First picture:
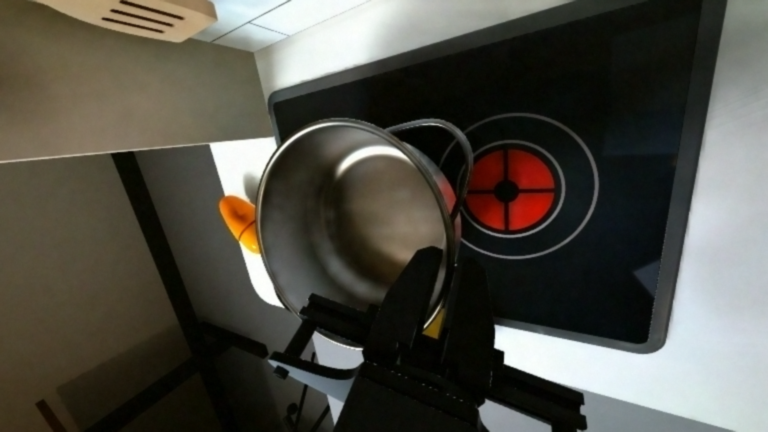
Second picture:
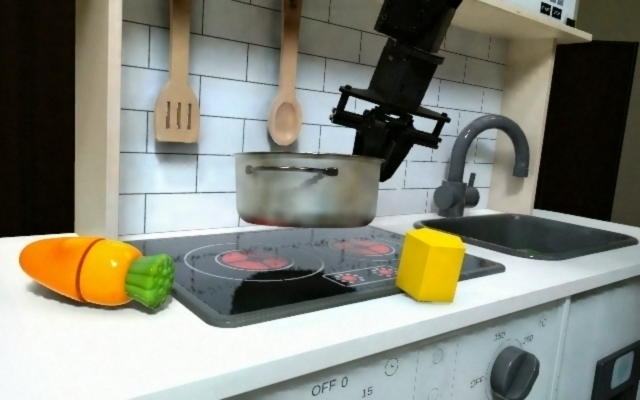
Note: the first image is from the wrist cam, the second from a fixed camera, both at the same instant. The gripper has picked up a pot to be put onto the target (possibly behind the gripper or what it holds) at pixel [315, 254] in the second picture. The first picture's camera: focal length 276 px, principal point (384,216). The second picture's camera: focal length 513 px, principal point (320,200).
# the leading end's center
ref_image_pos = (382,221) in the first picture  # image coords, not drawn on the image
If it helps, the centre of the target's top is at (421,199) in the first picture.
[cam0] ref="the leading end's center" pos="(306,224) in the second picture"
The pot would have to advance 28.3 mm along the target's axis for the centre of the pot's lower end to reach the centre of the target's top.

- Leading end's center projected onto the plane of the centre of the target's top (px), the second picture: (303,258)
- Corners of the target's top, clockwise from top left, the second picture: (122,243), (360,223), (498,264), (223,316)
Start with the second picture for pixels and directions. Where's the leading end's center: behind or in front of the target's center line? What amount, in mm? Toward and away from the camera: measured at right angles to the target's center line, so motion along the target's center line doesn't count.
In front, 17.2 mm
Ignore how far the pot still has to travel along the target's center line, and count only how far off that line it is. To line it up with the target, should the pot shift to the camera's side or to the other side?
the other side
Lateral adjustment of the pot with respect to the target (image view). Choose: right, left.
Right
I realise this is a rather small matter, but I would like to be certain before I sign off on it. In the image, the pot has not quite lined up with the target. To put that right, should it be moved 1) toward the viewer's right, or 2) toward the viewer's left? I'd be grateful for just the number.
1
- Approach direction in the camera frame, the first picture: [0.48, -0.31, 0.82]
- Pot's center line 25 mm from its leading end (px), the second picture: (307,192)
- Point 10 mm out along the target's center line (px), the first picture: (416,203)
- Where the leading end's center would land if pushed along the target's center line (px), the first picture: (400,209)
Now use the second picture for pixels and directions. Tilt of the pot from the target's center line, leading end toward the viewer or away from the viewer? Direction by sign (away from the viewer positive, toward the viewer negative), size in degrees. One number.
-8
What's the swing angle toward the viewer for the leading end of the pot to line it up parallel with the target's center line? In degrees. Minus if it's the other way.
-8
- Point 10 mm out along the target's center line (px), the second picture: (316,242)
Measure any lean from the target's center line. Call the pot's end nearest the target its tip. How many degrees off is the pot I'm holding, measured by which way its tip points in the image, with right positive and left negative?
2°
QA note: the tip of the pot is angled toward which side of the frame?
Right
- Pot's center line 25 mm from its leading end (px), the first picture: (363,230)
